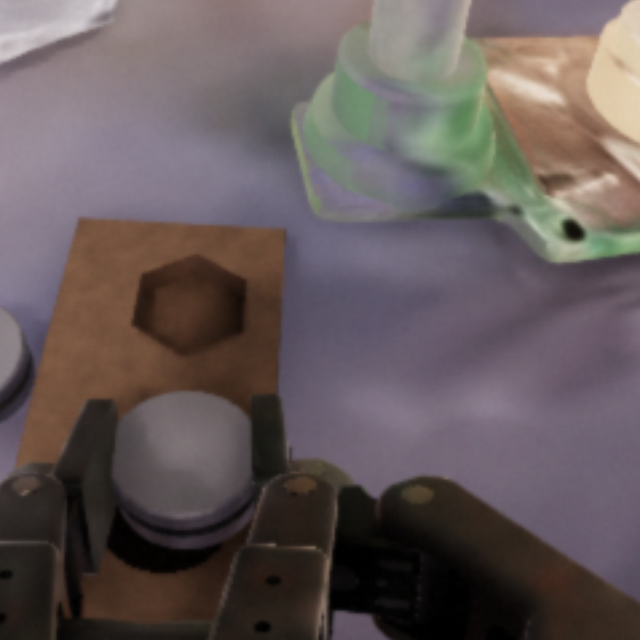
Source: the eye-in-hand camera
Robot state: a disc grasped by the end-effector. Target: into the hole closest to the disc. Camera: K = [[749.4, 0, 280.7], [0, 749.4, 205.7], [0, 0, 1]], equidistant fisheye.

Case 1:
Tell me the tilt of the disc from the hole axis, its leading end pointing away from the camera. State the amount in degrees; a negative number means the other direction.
-11

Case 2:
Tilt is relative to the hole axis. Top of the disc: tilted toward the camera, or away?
Away
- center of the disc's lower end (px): (189, 488)
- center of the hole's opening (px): (163, 502)
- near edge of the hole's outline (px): (182, 570)
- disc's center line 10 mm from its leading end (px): (185, 464)
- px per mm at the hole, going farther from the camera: 3.9
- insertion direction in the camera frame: [-0.03, 0.67, 0.74]
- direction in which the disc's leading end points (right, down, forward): [0.00, 0.81, 0.59]
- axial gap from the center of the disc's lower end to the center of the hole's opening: 3.8 mm
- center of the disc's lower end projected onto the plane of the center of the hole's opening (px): (190, 493)
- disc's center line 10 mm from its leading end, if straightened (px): (185, 471)
